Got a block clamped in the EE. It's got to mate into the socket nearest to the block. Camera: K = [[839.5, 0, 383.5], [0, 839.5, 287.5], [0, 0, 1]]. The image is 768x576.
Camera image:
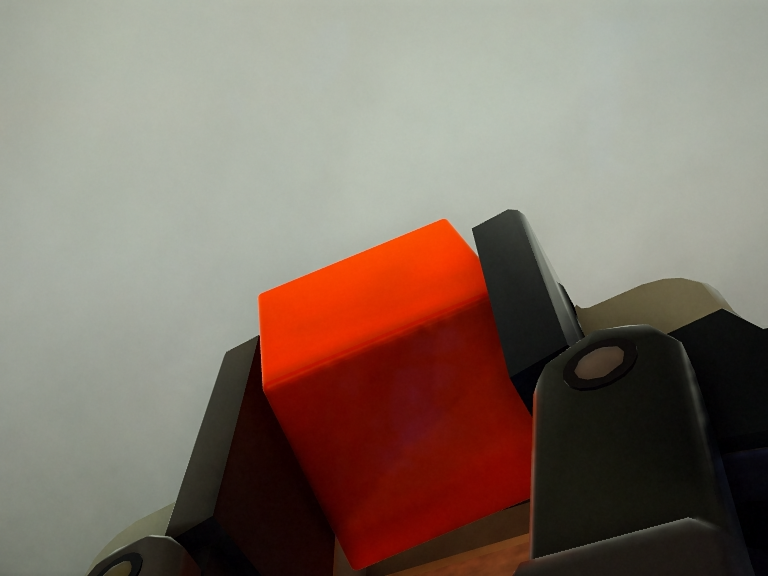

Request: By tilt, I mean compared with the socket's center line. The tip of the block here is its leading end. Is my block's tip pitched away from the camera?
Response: Yes.

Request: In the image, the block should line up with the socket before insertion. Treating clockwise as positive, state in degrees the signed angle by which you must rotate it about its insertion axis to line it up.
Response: +9°

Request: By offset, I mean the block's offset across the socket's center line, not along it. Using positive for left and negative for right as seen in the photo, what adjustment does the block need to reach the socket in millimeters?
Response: +3.3 mm

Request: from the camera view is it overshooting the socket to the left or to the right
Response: to the right

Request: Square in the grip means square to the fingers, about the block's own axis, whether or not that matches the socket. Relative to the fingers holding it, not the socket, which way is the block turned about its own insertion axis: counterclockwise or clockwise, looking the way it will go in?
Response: Counterclockwise

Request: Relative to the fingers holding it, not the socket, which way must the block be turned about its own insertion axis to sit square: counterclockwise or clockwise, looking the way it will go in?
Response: Clockwise

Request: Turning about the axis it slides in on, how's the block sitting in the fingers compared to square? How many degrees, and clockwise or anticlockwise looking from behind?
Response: 10 degrees anticlockwise
